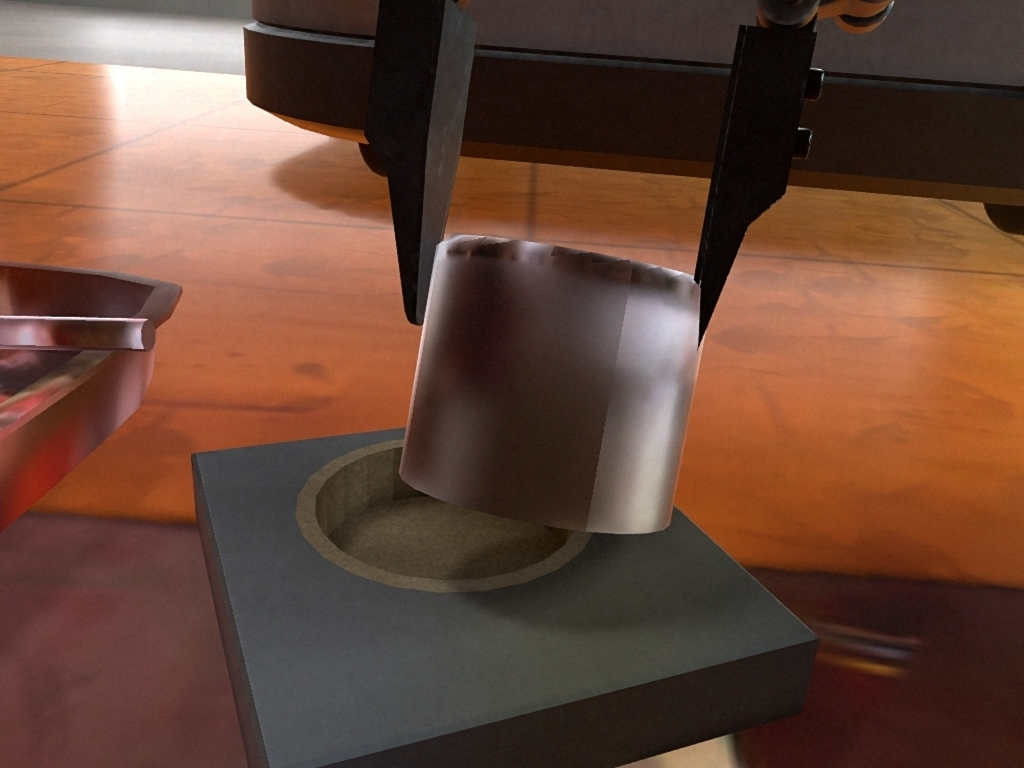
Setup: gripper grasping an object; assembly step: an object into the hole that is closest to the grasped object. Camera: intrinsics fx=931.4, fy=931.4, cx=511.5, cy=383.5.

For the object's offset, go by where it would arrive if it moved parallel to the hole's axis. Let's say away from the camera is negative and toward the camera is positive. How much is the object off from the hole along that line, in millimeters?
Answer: +11 mm
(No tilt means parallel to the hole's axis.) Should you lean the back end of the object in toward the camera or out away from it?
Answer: toward
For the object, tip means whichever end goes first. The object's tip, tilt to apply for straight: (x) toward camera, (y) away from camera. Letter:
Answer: y
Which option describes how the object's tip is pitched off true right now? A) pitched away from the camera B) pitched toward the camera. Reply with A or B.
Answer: B
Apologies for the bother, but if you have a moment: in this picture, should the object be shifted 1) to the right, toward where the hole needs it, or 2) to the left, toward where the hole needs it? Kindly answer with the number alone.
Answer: 2
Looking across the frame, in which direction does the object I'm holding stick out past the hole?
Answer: To the right.
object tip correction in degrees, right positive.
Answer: 6.4
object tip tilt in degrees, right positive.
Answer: -6.4
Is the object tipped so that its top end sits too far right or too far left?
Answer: right
